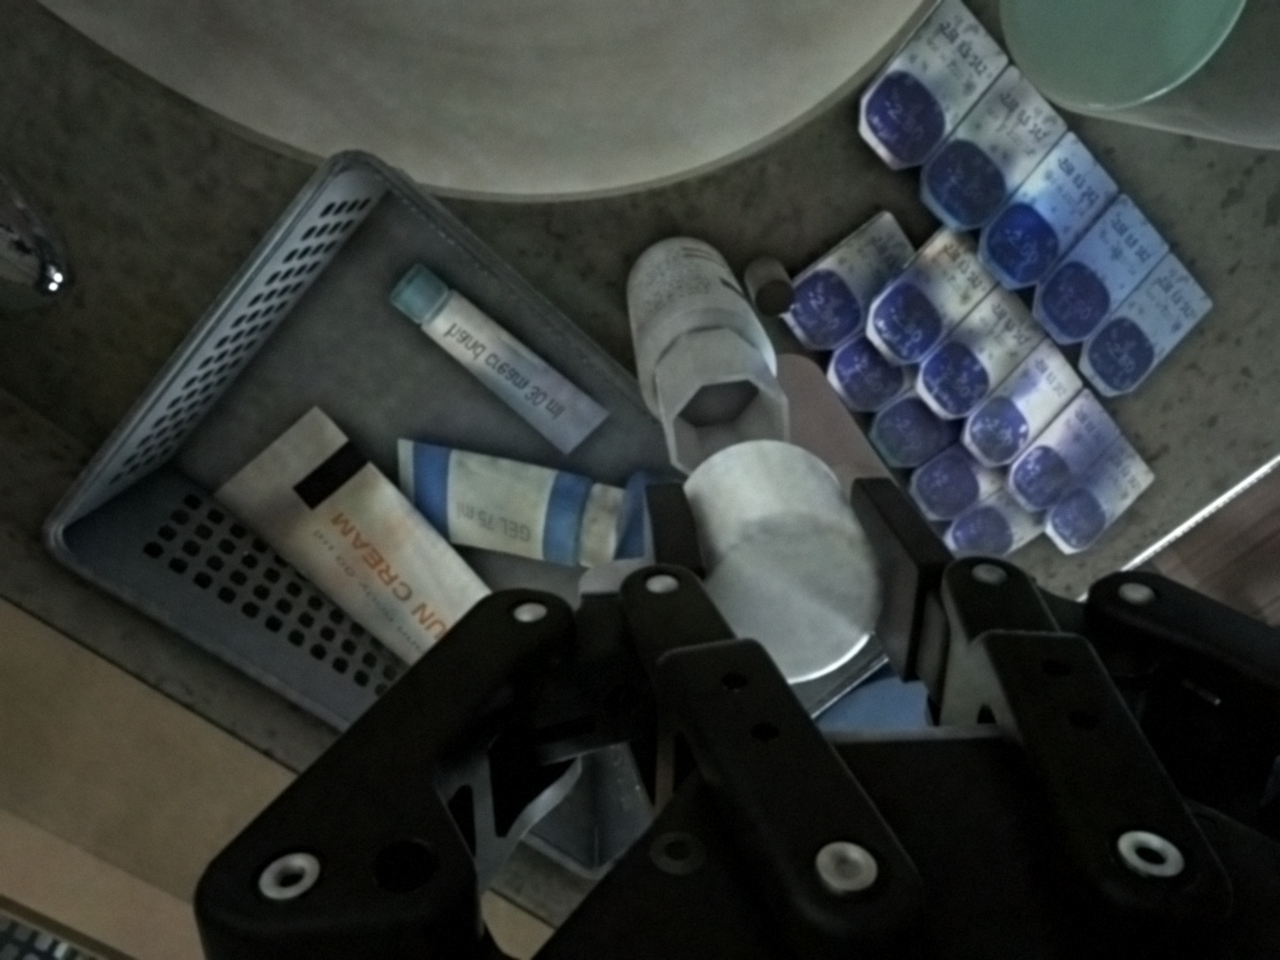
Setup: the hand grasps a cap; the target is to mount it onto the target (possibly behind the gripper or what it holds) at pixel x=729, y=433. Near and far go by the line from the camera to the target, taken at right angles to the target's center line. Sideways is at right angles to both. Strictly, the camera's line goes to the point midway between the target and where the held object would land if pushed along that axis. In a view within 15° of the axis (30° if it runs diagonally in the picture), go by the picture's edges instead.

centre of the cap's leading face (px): (757, 517)
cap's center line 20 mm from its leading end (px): (774, 564)
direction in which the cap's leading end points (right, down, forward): [-0.04, -0.39, 0.92]
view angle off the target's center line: 26°
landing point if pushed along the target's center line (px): (738, 463)

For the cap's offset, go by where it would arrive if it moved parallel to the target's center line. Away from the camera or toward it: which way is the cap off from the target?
away

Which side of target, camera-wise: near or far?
Far.

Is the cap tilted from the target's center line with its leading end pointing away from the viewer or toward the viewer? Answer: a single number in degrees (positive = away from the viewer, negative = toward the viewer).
4

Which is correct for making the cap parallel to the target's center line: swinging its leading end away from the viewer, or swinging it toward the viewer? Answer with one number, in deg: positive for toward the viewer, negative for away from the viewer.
4
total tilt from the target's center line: 4°
